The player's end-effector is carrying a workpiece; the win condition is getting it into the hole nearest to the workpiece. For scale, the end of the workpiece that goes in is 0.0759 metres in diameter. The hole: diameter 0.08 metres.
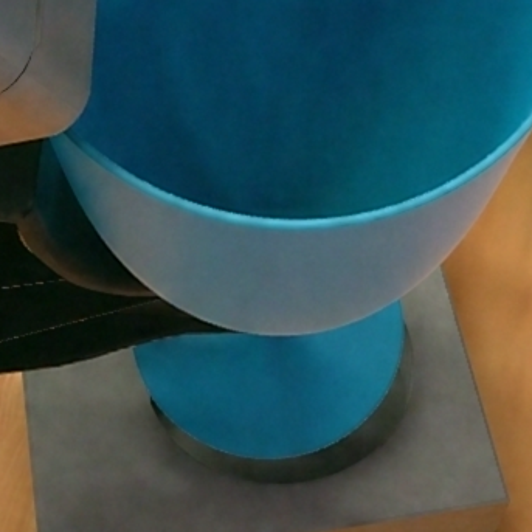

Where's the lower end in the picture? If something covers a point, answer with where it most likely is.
[267, 326]
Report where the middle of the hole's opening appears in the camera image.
[279, 359]
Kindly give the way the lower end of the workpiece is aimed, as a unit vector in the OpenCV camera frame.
[-0.03, 0.21, 0.98]
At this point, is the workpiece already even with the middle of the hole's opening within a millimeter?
no
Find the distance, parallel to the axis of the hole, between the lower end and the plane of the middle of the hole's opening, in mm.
19.1 mm
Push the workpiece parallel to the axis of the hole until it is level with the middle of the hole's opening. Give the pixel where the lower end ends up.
[267, 360]
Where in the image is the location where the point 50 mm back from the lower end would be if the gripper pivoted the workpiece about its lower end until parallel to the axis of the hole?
[268, 217]
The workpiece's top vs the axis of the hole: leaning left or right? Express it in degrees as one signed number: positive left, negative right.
-1.0
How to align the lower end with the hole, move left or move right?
right
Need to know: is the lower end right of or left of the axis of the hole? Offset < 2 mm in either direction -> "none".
left
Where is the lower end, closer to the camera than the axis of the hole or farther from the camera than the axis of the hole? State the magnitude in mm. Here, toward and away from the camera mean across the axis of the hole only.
closer, 0.5 mm
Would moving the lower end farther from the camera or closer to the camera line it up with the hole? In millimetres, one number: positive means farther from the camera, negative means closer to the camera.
+0.5
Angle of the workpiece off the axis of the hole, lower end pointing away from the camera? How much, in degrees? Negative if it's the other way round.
+13.1
